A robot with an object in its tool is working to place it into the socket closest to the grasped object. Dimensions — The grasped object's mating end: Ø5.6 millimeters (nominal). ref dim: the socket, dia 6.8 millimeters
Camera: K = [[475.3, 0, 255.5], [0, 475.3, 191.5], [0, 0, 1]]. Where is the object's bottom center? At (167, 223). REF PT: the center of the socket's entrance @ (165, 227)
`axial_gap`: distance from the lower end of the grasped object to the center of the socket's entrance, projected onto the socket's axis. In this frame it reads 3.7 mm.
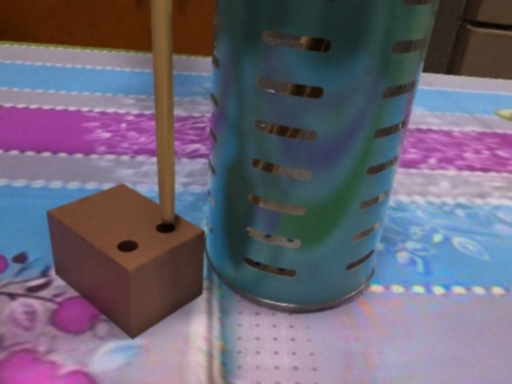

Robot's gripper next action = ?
Tilt the object's back end 13° towards the camera, pivoting on its bottom. Move the object 0.7 mm left and 2.9 mm away from the camera. Then slide it straight in.
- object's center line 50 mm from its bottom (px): (163, 72)
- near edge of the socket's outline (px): (165, 233)
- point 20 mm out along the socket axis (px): (165, 177)
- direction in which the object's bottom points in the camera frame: [-0.02, 0.96, 0.27]
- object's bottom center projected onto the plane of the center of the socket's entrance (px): (167, 232)
